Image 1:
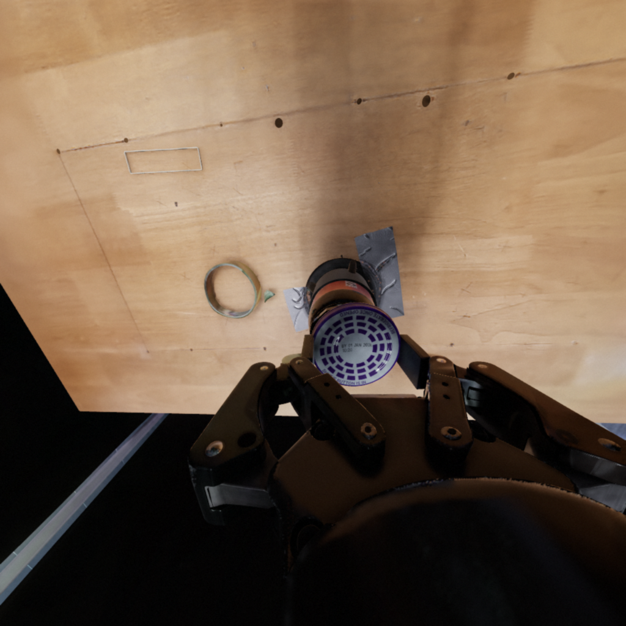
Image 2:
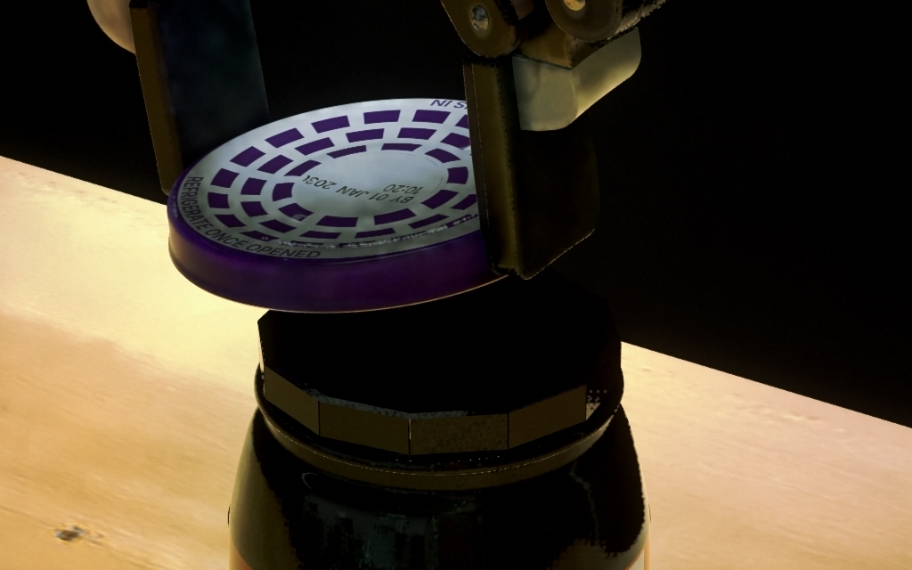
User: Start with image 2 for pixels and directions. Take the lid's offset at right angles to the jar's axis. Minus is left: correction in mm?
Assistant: 10.2 mm

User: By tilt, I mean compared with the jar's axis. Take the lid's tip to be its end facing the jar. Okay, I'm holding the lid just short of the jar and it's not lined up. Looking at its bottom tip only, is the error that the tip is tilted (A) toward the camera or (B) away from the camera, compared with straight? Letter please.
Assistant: A

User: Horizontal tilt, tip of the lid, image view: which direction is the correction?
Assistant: Left

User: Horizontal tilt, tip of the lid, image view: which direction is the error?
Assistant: Right

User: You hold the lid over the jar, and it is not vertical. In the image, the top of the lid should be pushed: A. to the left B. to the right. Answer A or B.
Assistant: B

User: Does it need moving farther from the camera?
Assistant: Yes.

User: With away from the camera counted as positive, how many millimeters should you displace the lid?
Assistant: 0.9 mm
